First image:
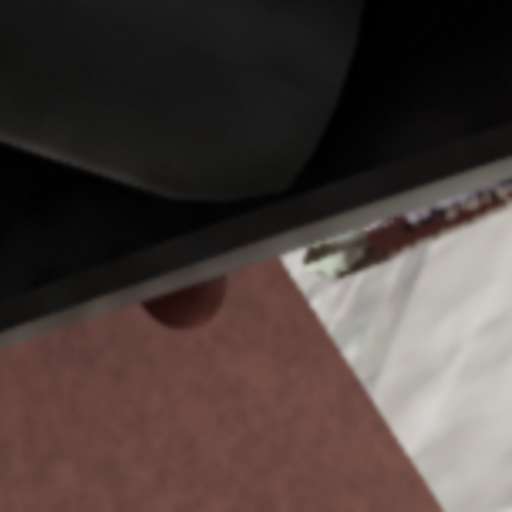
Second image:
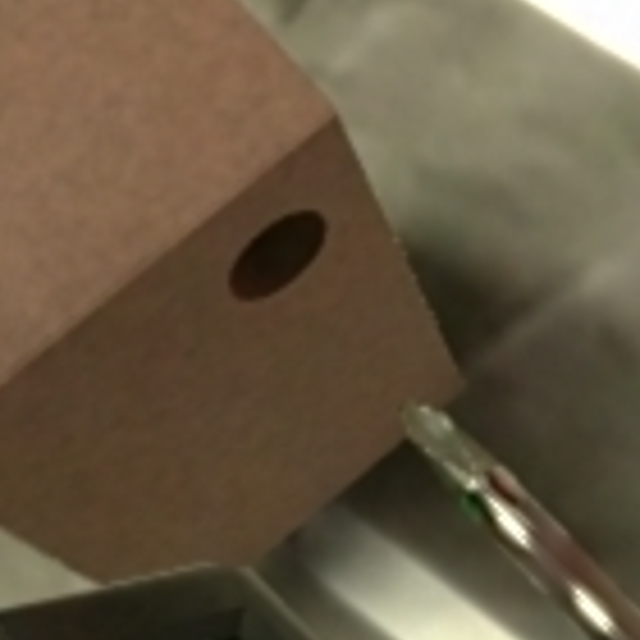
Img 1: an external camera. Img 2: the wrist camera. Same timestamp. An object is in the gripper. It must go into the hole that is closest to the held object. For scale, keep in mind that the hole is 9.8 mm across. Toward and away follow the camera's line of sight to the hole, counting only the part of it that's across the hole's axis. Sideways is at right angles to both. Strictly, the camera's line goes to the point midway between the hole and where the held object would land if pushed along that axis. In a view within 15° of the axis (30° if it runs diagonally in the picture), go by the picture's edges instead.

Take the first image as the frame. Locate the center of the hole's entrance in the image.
[178, 271]
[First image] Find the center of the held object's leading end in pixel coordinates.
[308, 263]
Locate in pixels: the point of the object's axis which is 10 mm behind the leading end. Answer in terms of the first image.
[388, 227]
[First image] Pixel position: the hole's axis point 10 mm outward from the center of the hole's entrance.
[245, 245]
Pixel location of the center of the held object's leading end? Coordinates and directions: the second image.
[404, 404]
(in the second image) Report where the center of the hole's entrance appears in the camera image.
[278, 256]
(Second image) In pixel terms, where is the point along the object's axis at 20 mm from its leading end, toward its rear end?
[568, 577]
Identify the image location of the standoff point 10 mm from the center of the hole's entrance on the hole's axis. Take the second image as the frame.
[353, 342]
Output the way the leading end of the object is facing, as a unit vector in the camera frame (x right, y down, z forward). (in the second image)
[-0.66, -0.70, 0.27]
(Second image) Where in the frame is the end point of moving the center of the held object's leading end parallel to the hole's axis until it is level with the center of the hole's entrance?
[288, 272]
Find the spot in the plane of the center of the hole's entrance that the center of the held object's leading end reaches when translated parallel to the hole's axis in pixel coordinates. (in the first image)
[199, 302]
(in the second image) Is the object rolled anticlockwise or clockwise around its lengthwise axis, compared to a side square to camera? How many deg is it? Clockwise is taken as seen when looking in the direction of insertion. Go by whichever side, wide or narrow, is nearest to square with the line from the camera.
Unclear from this view: somewhere between 30 degrees clockwise and 9 degrees anticlockwise. I'd look again from closer, or from another side.
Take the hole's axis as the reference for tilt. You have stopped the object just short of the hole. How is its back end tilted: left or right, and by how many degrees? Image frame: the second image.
Right, 2°
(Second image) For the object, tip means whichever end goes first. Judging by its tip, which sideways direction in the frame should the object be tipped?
Right
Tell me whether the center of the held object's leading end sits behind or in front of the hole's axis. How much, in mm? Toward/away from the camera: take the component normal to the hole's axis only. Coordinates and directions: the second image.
Behind, 3 mm
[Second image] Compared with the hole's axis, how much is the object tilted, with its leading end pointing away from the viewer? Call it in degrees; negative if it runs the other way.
2
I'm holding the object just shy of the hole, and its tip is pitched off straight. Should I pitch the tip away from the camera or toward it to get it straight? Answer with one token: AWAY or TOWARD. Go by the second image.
TOWARD
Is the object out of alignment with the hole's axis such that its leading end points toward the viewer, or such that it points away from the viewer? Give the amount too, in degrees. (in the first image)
Toward, 1 degree
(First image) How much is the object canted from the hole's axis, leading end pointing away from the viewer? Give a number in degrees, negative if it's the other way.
-1
